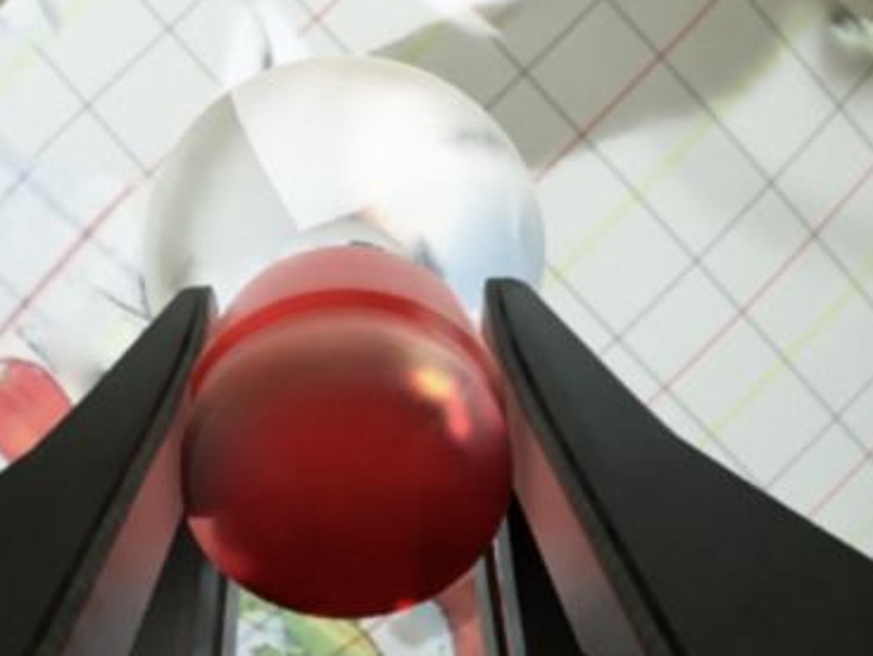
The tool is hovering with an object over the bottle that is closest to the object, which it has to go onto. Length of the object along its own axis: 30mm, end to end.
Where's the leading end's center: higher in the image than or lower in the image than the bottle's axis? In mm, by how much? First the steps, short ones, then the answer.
Leading end at (346, 373), bottle at (344, 322)
Gap along the axis ≈ 26.5 mm
Pushed straight on, it lands at (346, 310)
Its miss has a component of 11.9 px up in the image
Scale that way ≈ 7.32 px/mm
Offset = 11.9 / 7.32 = 1.6 mm
Answer: higher, 1.6 mm

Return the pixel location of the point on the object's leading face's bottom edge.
(347, 493)

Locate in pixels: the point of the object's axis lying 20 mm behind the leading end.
(346, 444)

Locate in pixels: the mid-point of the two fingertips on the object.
(345, 337)

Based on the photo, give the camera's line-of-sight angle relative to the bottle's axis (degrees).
15°
